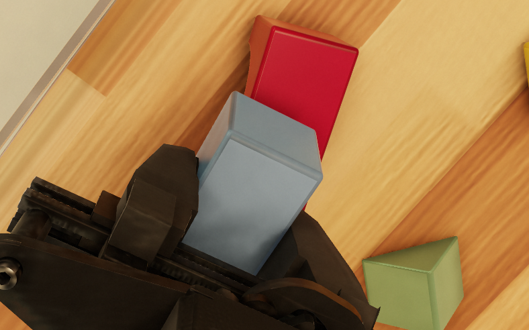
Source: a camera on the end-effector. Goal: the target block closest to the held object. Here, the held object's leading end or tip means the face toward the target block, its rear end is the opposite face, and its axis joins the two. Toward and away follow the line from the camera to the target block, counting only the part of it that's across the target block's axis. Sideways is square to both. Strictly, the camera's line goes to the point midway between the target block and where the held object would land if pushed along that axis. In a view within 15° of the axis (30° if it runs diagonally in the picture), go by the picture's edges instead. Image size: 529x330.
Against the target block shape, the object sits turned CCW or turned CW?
CW
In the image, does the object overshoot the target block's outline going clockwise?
Yes.
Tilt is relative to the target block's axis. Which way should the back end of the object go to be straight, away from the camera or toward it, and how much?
Toward the camera, 3 degrees.
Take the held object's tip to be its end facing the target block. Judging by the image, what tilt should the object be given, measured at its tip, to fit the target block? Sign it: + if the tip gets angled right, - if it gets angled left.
-14°
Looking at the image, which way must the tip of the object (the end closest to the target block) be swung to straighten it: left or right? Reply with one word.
left
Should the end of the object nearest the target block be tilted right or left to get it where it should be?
left
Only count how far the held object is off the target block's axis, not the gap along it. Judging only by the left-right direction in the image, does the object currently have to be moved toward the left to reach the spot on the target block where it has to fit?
No
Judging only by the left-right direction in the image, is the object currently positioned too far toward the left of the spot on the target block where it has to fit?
Yes
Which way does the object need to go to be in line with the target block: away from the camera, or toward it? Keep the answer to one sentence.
It needs to go toward the camera.
